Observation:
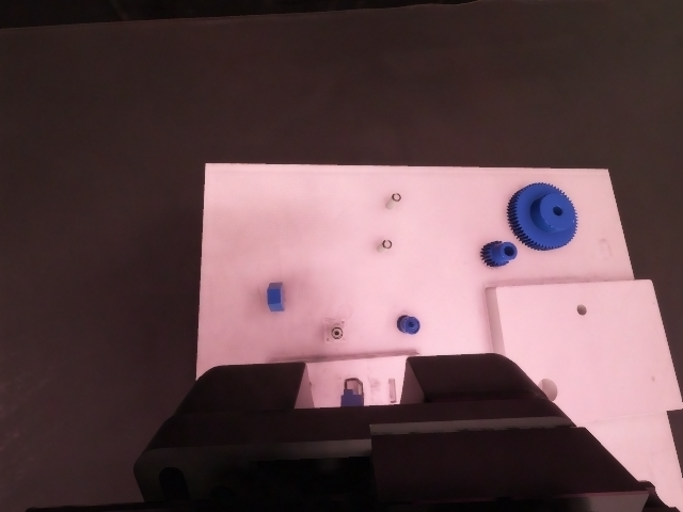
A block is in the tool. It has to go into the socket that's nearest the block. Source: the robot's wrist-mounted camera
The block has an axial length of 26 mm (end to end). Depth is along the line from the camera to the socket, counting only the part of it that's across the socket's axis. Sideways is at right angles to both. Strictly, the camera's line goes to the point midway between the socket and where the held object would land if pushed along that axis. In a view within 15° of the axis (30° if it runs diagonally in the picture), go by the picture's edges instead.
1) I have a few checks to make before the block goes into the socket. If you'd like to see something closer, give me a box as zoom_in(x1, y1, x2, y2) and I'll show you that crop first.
zoom_in(300, 330, 410, 440)
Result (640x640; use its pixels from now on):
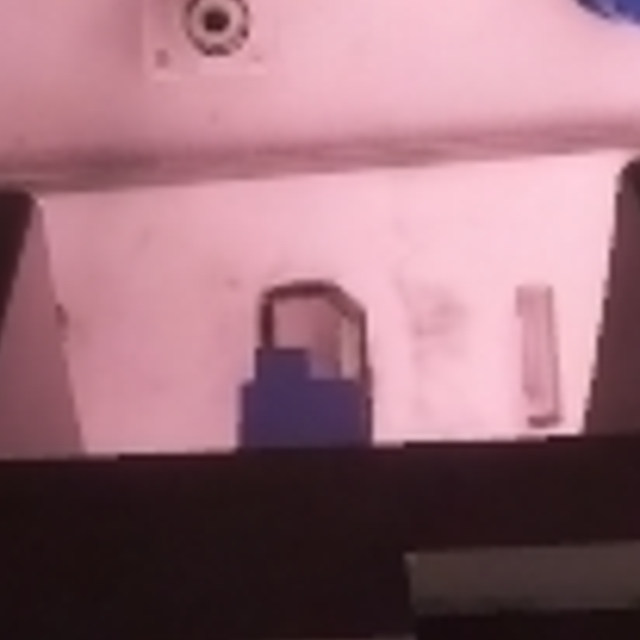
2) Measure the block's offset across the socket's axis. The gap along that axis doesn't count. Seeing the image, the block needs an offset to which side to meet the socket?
The right
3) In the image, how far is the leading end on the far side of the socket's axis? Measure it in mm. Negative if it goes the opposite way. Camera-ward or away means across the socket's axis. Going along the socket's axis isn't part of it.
-6.3
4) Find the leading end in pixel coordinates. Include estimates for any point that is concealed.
[300, 430]
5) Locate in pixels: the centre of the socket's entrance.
[316, 376]
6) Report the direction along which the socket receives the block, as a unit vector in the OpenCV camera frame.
[-0.11, 0.17, 0.98]
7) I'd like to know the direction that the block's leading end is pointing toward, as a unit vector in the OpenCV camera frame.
[0.00, 0.05, 1.00]
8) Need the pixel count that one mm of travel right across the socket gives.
8.2
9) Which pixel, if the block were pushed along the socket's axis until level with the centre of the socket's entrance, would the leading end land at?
[266, 343]
